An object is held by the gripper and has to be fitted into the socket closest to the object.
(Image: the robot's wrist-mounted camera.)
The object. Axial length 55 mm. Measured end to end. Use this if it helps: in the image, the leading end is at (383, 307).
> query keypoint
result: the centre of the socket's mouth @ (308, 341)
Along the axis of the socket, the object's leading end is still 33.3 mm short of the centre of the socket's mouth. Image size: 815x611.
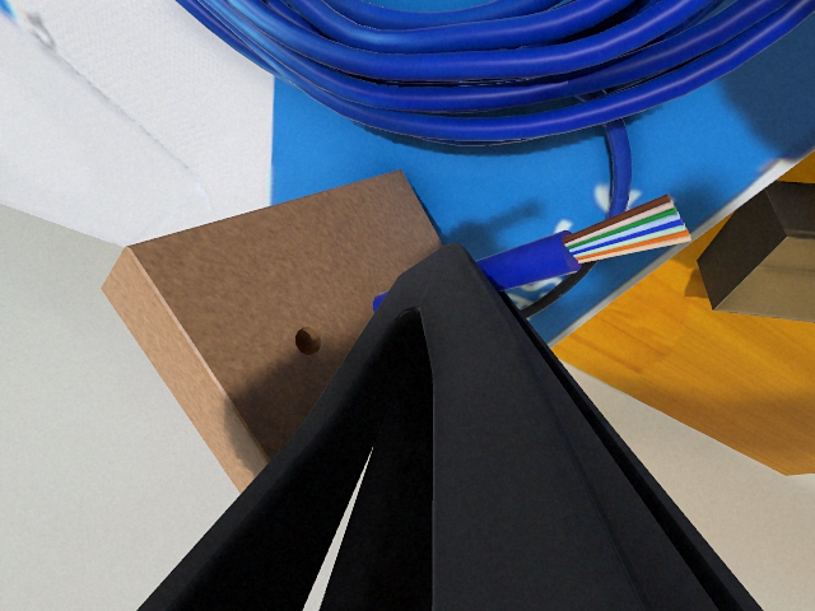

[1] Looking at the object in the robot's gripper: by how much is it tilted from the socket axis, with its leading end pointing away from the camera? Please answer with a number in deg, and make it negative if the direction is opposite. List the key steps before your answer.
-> If it were straight, the object would be seen about 46° from end-on
It's seen about 40° from end-on
Its tail end leans 46 - 40 = 6° closer to the camera, so its leading end points farther from the camera
Answer: 6
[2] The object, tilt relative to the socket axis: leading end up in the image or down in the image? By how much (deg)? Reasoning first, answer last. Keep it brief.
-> Leading end at (383, 307)
50 mm back along its center line: (633, 232)
If it were straight, that would be at (629, 194)
The difference has a component of 34.8 px down in the image
At about 7.76 px/mm, that's 34.8 / 7.76 = 4.5 mm
Its tail end leans asin(4.5 / 50) = 5° that way, so its leading end points up in the image
Answer: Up, 5°
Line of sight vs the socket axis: 35°
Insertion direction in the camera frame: [-0.69, 0.30, 0.65]
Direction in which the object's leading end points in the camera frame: [-0.66, 0.19, 0.72]
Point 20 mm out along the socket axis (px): (352, 320)
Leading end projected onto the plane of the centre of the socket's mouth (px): (302, 344)
